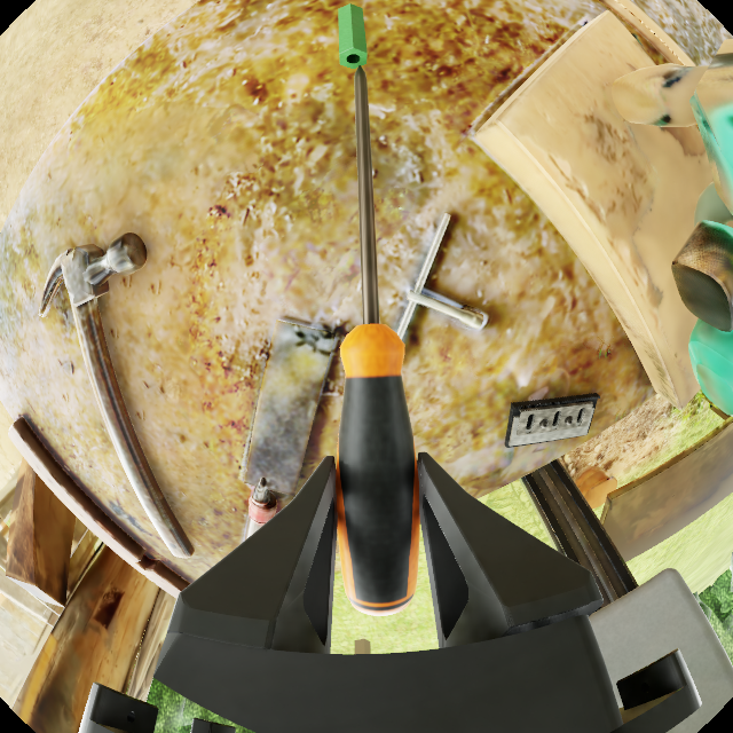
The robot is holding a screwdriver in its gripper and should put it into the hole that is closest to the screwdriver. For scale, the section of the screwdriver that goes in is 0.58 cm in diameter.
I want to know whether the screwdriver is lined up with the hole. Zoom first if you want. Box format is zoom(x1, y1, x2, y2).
zoom(310, 30, 430, 150)
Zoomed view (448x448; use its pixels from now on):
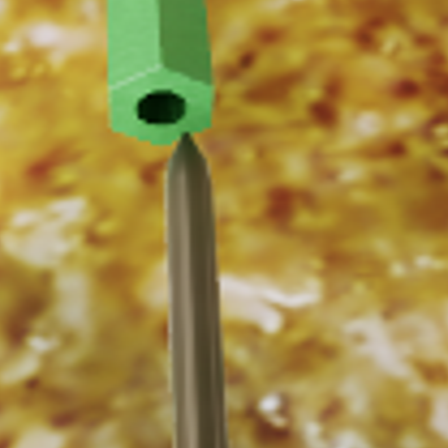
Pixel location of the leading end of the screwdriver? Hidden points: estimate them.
(186, 134)
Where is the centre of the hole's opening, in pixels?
(161, 108)
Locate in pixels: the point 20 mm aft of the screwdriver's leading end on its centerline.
(190, 232)
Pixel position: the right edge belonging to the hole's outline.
(188, 106)
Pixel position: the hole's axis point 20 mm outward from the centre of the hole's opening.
(167, 205)
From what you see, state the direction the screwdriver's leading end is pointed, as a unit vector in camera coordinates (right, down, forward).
[-0.04, -1.00, -0.01]
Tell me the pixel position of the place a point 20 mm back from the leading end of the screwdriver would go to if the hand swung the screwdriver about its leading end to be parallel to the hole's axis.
(193, 233)
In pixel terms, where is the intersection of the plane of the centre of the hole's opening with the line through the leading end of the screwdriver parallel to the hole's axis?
(185, 128)
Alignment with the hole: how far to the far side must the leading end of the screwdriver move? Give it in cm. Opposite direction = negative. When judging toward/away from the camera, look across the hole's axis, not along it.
-0.40
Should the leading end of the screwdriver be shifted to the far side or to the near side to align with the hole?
near side
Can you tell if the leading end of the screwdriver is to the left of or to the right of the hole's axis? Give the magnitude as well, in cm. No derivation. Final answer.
0.28 cm right
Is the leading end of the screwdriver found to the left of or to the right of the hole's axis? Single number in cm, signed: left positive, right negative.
-0.28
